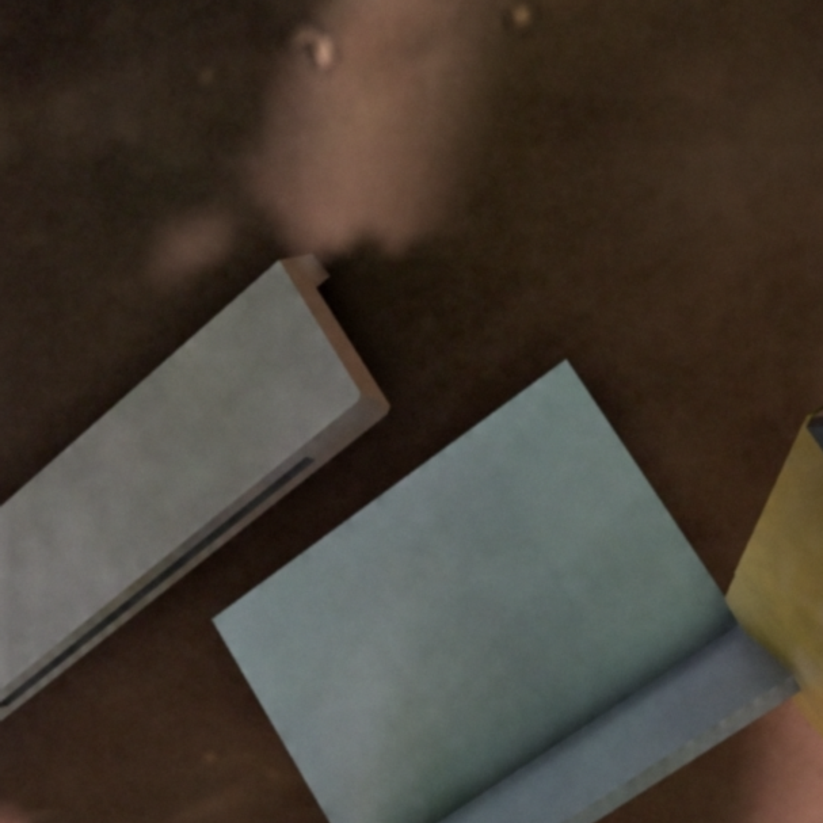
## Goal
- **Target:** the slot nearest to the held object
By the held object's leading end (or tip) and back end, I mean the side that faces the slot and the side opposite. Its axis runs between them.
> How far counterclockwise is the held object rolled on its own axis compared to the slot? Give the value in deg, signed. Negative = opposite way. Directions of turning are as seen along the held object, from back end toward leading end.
-5
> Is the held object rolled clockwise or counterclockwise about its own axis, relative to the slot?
clockwise
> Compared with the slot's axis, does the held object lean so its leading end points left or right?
left
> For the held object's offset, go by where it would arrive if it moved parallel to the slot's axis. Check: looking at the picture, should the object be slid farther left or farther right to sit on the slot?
Farther left
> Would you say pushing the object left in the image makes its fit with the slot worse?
No
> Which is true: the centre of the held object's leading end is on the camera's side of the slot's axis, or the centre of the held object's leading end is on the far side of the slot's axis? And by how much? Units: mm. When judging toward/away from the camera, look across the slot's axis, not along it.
9.1 mm to the camera's side
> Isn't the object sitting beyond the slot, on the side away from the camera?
No
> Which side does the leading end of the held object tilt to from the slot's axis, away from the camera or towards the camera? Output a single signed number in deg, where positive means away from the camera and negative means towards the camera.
-14
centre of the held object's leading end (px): (383, 493)
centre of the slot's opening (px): (145, 590)
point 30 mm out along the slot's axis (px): (242, 820)
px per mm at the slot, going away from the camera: 3.0
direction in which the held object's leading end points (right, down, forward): [-0.58, -0.81, 0.11]
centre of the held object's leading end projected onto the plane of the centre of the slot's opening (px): (359, 452)
